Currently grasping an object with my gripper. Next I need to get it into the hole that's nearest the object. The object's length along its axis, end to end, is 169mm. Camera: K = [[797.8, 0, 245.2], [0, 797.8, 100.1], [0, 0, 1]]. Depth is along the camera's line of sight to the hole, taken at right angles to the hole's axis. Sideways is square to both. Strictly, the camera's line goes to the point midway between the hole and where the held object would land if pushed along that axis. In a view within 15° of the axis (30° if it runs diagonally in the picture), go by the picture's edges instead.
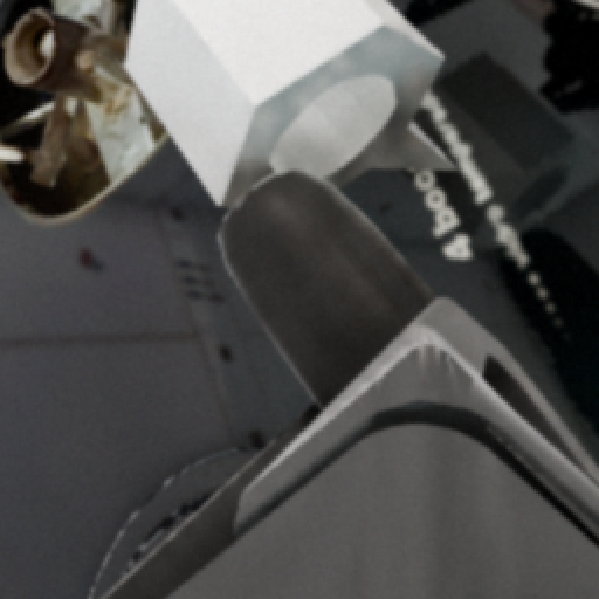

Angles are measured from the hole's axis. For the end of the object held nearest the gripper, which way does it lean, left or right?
right
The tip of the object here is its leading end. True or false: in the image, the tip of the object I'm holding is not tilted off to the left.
False
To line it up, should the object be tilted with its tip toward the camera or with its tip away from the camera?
Tilt it 11° with its tip away from the camera.
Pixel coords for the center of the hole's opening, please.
[335, 131]
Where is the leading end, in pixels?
[256, 195]
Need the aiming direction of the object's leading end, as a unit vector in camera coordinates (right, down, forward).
[-0.59, -0.71, 0.38]
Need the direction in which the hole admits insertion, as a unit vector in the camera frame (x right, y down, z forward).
[-0.51, -0.66, 0.55]
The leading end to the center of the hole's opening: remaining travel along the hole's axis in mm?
3.9 mm
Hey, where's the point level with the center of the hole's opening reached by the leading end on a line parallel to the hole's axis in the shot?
[245, 180]
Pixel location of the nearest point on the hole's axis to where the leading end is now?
[346, 145]
